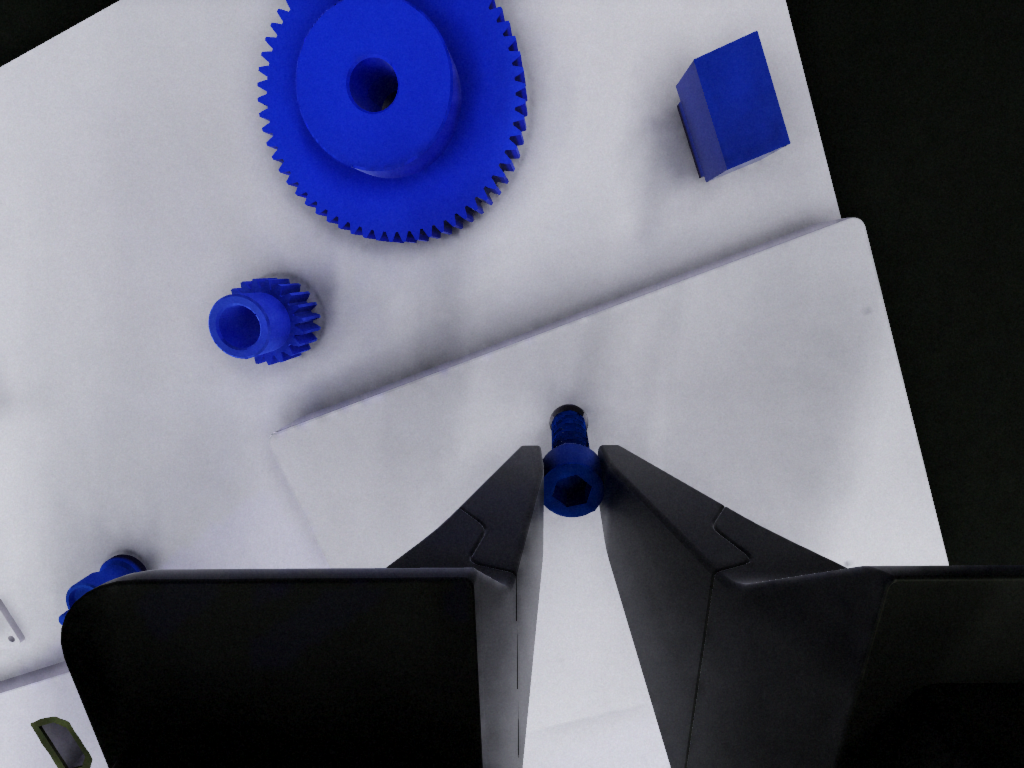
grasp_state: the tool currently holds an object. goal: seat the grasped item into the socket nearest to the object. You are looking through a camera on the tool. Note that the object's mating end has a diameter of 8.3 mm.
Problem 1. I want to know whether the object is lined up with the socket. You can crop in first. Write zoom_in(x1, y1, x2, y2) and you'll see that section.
zoom_in(500, 370, 630, 500)
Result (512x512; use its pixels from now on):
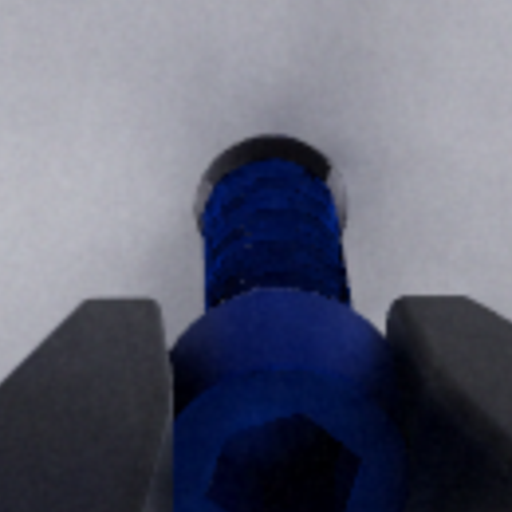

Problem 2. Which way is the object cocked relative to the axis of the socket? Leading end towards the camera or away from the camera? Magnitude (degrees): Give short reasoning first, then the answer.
Leading end at [269, 214]
20 mm back along its center line: [280, 391]
If it were straight, that would be at [276, 328]
The difference has a component of 65.2 px away from the camera
At about 18.0 px/mm, that's 65.2 / 18.0 = 3.6 mm
Its tail end leans asin(3.6 / 20) = 10° that way, so its leading end points towards the camera
Answer: Towards, 10°

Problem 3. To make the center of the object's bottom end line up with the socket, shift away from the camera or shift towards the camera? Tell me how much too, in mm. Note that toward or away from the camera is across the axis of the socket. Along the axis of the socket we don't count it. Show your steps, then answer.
Leading end at [269, 214], socket at [271, 208]
Gap along the axis ≈ 1.4 mm
Pushed straight in, it lands at [269, 207]
Its miss has a component of 1.0 px towards the camera
Scale that way ≈ 15.4 px/mm
Offset = 1.0 / 15.4 = 0.1 mm
Answer: Away, 0.1 mm

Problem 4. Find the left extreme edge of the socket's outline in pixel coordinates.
[197, 212]

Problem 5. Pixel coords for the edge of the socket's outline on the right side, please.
[346, 204]

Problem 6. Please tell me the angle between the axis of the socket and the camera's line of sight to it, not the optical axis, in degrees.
17°

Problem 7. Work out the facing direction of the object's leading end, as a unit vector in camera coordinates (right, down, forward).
[0.07, -0.39, 0.92]

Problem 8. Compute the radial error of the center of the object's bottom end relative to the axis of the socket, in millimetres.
0.1 mm
